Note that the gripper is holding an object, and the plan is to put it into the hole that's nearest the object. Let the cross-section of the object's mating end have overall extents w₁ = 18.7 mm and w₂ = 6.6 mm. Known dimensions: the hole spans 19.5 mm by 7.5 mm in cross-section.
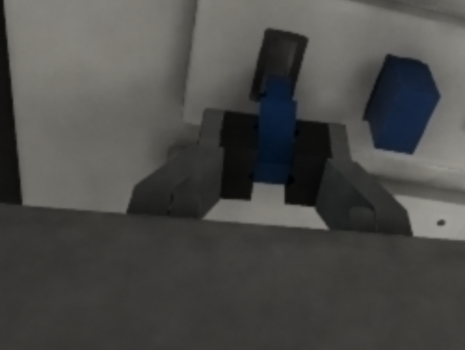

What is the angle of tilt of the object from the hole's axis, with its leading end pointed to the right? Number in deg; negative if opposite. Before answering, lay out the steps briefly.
Leading end at (275, 97)
20 mm back along its center line: (272, 153)
If it were straight, that would be at (274, 140)
The difference has a component of 2.2 px to the left
At about 3.79 px/mm, that's 2.2 / 3.79 = 0.6 mm
Its back end leans asin(0.6 / 20) = 2° that way, so its leading end points to the right
Final answer: 2
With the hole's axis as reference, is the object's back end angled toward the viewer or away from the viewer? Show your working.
If it were straight, the object would be seen about 34° from end-on
It's seen about 49° from end-on
Its back end leans 49 - 34 = 15° away from the viewer, so its leading end points toward the viewer
Final answer: away
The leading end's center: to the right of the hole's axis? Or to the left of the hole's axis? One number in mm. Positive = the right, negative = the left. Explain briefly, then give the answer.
Leading end at (275, 97), hole at (278, 69)
Gap along the axis ≈ 3.8 mm
Pushed straight in, it lands at (275, 90)
Its miss has a component of 2.1 px to the left
Scale that way ≈ 3.44 px/mm
Offset = 2.1 / 3.44 = 0.6 mm
Final answer: -0.6
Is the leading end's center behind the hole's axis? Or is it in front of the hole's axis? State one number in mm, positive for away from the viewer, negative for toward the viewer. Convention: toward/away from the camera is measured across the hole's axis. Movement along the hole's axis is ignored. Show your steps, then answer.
Leading end at (275, 97), hole at (278, 69)
Gap along the axis ≈ 3.8 mm
Pushed straight in, it lands at (275, 90)
Its miss has a component of 20.7 px away from the viewer
Scale that way ≈ 2.93 px/mm
Offset = 20.7 / 2.93 = 7.1 mm
Final answer: 7.1
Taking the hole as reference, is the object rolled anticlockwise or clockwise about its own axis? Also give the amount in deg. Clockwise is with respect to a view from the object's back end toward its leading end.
anticlockwise, 5 degrees
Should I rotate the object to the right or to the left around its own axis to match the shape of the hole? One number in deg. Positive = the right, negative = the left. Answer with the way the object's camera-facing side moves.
5
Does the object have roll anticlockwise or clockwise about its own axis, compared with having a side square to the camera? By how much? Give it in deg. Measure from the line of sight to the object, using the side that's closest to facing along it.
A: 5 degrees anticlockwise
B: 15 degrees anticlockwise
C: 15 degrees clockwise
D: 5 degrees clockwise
D
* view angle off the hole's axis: 31 degrees
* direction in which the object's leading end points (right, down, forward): [-0.02, -0.81, 0.59]
